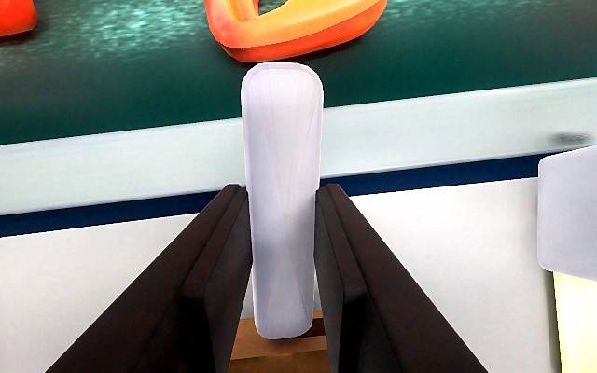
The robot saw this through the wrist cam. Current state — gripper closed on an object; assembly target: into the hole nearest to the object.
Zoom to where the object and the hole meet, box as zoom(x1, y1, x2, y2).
zoom(120, 73, 420, 373)
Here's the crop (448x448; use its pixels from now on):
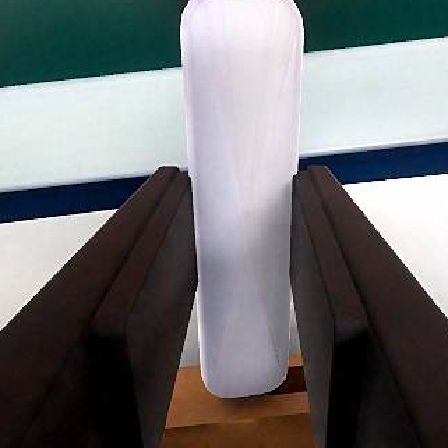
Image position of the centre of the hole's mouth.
(305,377)
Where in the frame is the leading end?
(245,387)
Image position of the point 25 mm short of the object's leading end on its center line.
(244,303)
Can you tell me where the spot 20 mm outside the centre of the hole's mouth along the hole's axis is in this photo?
(297,303)
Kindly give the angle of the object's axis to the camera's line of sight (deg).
39°
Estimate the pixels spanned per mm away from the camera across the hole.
2.9
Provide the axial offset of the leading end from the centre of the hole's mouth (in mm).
1.1 mm
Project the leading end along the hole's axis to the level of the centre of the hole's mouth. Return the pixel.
(245,391)
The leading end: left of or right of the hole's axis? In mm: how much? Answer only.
left, 15.0 mm
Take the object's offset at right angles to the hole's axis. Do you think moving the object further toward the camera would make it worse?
Yes
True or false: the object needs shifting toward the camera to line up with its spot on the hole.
False
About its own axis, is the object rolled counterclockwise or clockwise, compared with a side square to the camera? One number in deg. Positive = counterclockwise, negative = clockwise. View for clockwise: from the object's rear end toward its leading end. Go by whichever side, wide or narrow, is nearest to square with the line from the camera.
5
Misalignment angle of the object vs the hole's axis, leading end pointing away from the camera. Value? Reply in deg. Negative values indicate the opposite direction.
12
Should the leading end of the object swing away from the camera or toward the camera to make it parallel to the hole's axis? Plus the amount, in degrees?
toward, 12°
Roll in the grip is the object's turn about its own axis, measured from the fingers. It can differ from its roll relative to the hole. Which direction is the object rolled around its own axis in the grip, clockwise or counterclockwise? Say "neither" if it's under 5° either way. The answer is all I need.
counterclockwise
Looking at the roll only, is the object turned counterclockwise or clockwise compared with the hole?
counterclockwise
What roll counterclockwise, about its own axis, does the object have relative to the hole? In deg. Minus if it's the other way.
8
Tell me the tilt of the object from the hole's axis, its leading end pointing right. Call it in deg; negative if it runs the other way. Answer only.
-7
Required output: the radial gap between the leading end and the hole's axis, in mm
15.1 mm
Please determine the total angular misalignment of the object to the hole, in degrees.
13°
